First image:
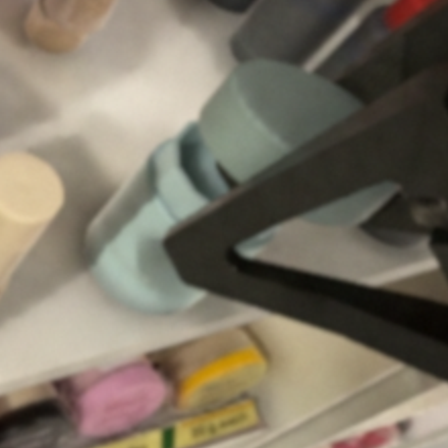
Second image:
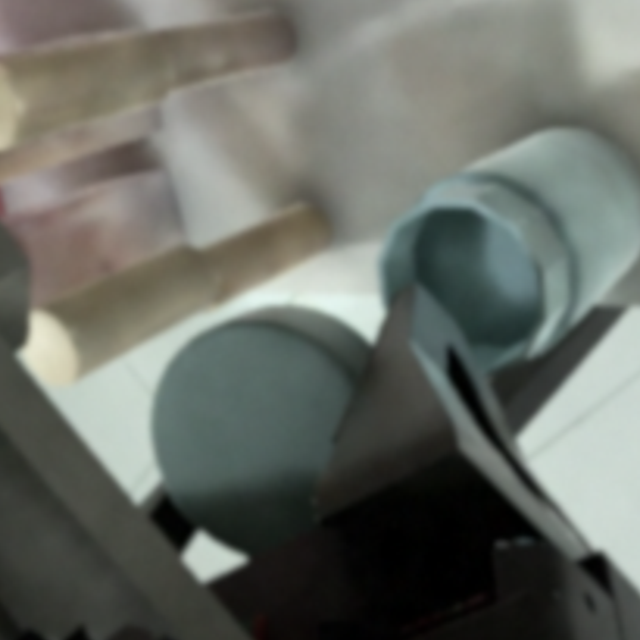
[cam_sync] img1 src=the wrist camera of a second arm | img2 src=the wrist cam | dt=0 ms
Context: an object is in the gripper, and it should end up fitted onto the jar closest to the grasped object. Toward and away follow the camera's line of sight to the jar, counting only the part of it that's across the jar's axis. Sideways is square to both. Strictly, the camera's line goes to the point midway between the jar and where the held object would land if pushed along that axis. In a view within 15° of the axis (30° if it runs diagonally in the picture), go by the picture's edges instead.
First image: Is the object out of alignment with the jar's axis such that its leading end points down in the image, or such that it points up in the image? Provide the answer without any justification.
down

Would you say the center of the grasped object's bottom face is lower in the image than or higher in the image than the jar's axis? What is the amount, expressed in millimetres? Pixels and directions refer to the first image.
lower, 5.6 mm

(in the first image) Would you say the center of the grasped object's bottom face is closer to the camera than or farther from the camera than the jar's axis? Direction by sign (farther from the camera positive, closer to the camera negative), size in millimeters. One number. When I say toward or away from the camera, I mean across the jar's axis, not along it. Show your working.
The first image: leading end at [278, 160], jar at [235, 168]
The second image: leading end at [295, 419], jar at [458, 290]
Let g be the gap along the axis, d the offset away from the first image's camera, and s the offset downward in the first image
s ≈ 5.6 mm
In the first image it looks 8.0 mm out along the axis: 0.68 g + 0.73 d - 0.01 s = 8.0
In the second image it looks 36.4 mm out along the axis: 0.53 g - 0.83 d + 0.16 s = 36.4
Solving: g = 34.3 mm, d = -20.9 mm
So: -20.9

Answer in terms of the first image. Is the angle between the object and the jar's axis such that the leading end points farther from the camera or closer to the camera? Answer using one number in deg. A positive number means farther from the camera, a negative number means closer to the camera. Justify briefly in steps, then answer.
If it were straight, the object would be seen about 45° from end-on
It's seen about 61° from end-on
Its tail end leans 61 - 45 = 16° farther from the camera, so its leading end points closer to the camera
So: -16
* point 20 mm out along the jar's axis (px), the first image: [271, 133]
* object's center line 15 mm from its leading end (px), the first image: [317, 119]
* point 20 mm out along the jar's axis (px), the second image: [408, 326]
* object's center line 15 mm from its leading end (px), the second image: [261, 446]
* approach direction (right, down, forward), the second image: [0.59, -0.42, 0.69]
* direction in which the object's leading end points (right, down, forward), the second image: [0.41, -0.30, 0.86]
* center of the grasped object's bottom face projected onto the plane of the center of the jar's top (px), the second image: [390, 349]
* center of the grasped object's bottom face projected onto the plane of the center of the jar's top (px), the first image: [212, 221]
